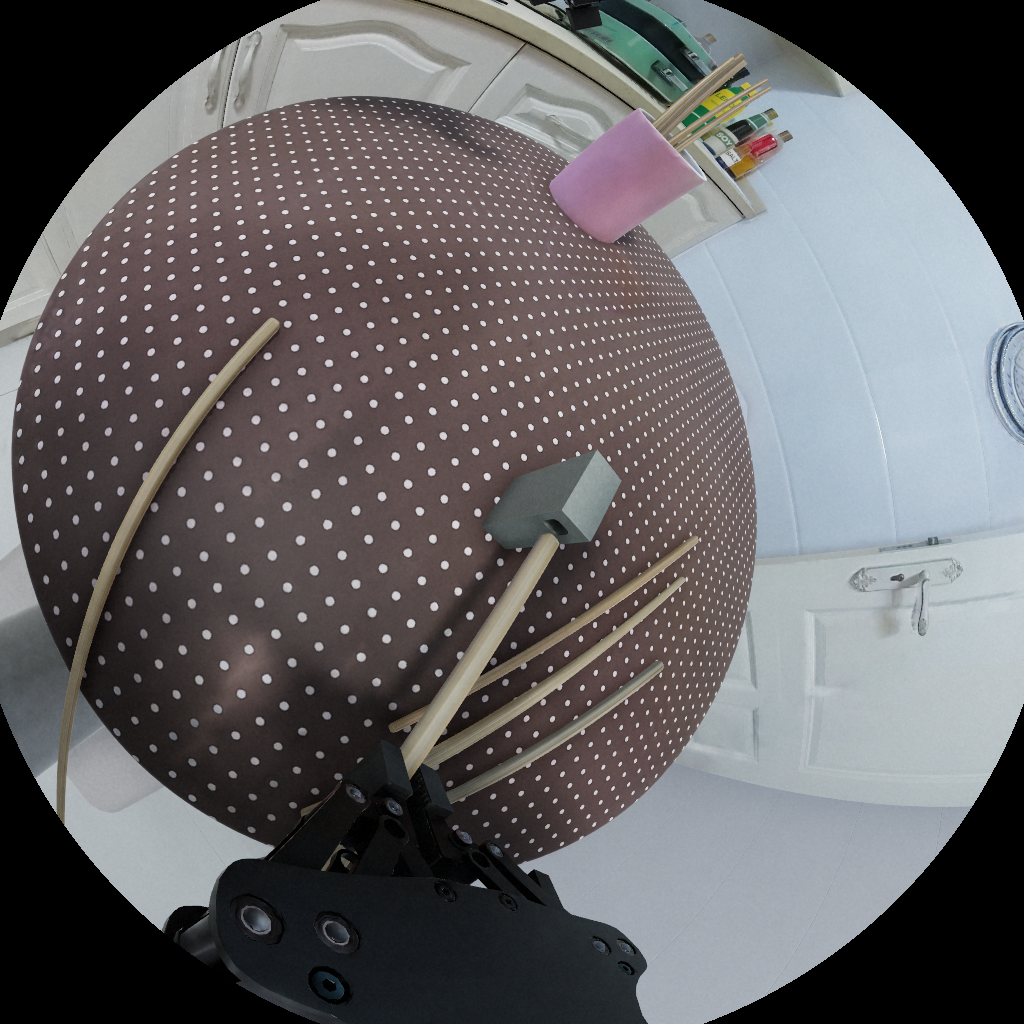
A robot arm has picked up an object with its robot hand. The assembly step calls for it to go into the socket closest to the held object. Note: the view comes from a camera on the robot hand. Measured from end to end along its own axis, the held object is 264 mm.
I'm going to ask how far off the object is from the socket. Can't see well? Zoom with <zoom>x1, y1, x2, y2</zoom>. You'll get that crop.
<zoom>500, 490, 610, 600</zoom>
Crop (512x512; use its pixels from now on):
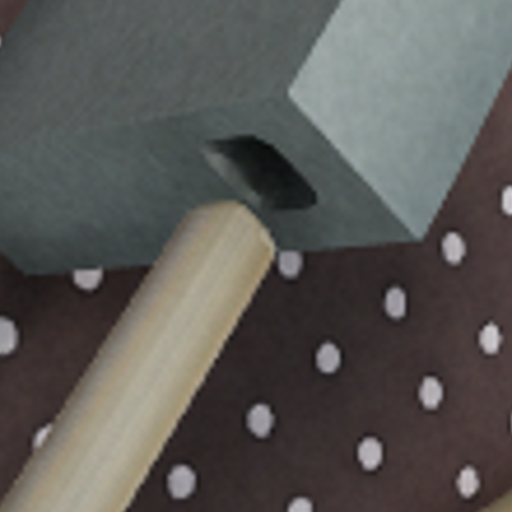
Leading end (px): (238, 222)
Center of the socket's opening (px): (259, 174)
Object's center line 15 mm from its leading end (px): (148, 369)
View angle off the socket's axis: 61°
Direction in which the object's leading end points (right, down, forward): [0.49, -0.67, 0.56]
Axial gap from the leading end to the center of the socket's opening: 2.8 mm
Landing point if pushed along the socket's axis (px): (254, 194)
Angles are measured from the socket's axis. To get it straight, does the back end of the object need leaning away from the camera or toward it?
Away from the camera
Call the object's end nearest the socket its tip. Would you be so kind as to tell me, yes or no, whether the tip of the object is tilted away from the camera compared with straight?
Yes
